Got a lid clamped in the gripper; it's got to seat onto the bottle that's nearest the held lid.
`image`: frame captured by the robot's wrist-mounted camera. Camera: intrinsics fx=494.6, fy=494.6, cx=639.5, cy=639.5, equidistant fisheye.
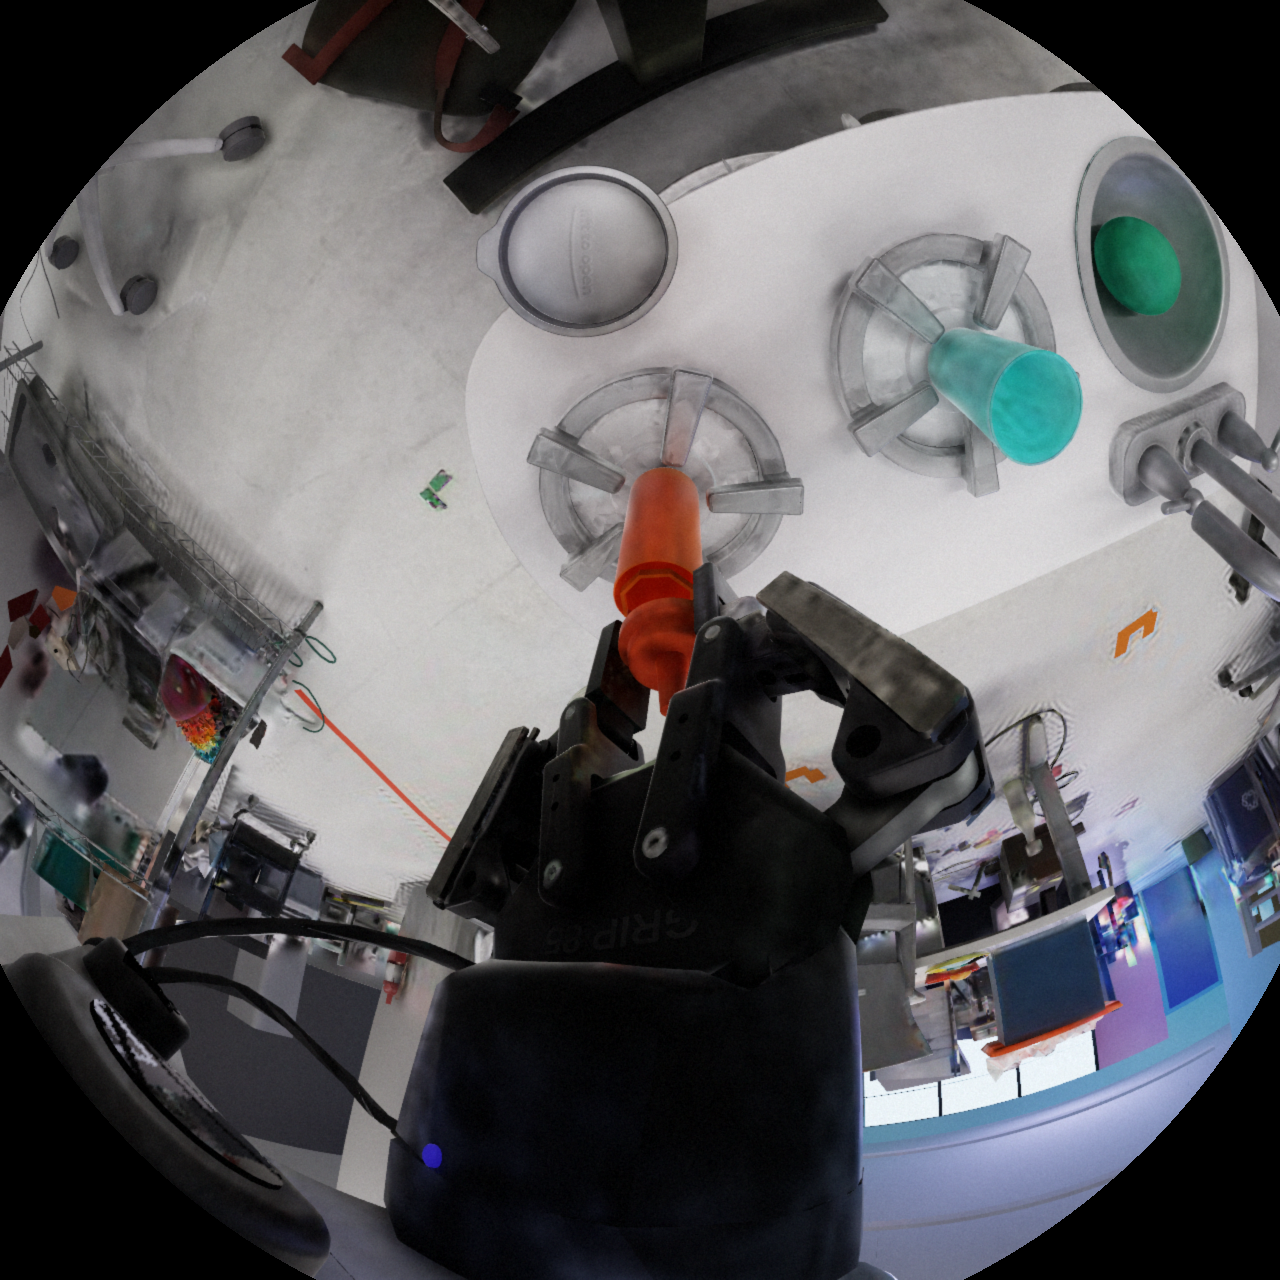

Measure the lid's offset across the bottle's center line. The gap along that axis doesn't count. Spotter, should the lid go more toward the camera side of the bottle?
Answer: No
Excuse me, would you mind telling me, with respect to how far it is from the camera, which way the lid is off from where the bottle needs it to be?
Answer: Too near the camera
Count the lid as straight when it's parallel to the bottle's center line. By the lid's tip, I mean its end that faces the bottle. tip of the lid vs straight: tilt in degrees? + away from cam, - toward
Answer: +3°
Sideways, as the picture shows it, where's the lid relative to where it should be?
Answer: Too far right
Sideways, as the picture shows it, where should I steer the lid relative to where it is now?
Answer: Further left
